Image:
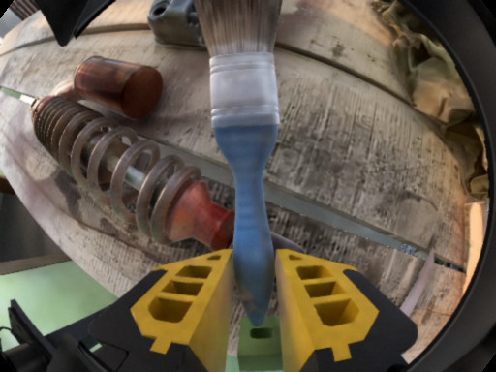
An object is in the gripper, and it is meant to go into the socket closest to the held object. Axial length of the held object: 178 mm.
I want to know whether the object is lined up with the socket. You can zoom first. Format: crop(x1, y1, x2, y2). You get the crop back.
crop(210, 270, 310, 370)
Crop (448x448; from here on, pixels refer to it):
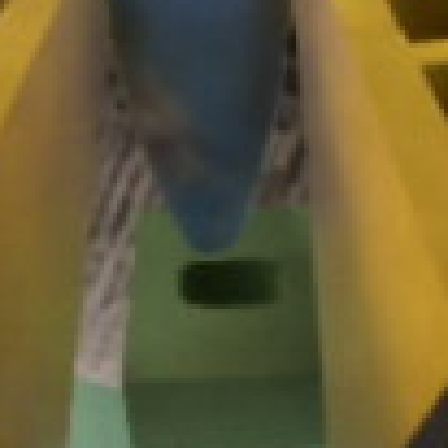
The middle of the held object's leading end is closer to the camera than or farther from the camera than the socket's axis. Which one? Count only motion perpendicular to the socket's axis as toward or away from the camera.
farther
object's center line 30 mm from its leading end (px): (201, 66)
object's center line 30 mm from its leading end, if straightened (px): (206, 77)
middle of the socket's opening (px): (232, 282)
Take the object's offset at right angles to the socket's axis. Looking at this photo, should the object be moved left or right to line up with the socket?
It should be moved right.
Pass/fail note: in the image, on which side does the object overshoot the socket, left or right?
Left
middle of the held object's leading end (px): (211, 250)
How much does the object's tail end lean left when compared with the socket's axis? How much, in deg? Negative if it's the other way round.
+1.1
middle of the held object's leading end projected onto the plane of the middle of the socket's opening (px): (212, 272)
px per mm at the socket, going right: 8.0
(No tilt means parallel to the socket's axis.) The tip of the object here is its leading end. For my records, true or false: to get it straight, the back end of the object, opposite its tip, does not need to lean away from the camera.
True
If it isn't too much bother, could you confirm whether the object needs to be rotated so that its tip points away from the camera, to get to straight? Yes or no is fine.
Yes
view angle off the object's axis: 43.5 degrees
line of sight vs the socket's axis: 37.6 degrees
